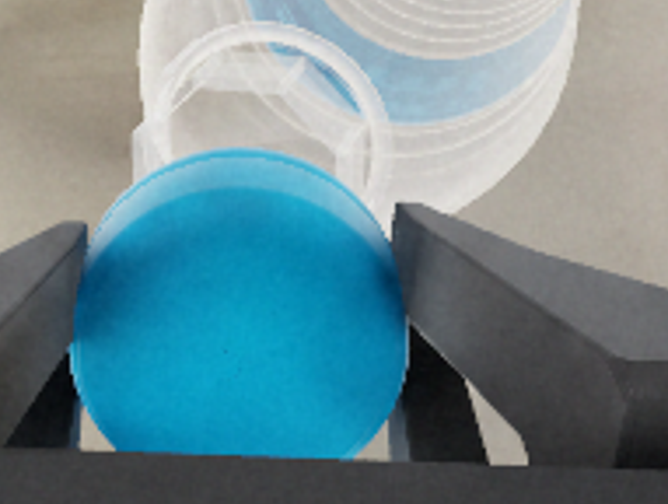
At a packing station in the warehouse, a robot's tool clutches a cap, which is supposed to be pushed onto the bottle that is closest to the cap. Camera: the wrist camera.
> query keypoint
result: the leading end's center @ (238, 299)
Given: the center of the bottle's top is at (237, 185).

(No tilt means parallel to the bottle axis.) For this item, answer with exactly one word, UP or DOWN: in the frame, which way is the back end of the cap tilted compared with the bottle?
UP
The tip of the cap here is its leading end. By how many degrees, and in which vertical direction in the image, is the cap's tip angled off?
4° down
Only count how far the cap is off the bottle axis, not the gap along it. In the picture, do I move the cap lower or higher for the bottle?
Move it higher in the picture.
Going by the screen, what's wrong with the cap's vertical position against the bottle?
It's low
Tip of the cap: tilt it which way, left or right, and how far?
15° to the right
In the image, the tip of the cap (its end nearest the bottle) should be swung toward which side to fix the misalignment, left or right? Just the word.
right
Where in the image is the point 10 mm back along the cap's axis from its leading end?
(238, 338)
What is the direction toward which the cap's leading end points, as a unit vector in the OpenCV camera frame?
[0.03, -0.37, 0.93]
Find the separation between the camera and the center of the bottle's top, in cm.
17.9 cm
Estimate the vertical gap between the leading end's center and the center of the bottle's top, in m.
0.0220 m
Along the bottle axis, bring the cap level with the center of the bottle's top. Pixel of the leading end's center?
(288, 220)
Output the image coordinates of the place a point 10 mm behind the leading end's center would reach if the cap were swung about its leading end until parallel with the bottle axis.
(212, 342)
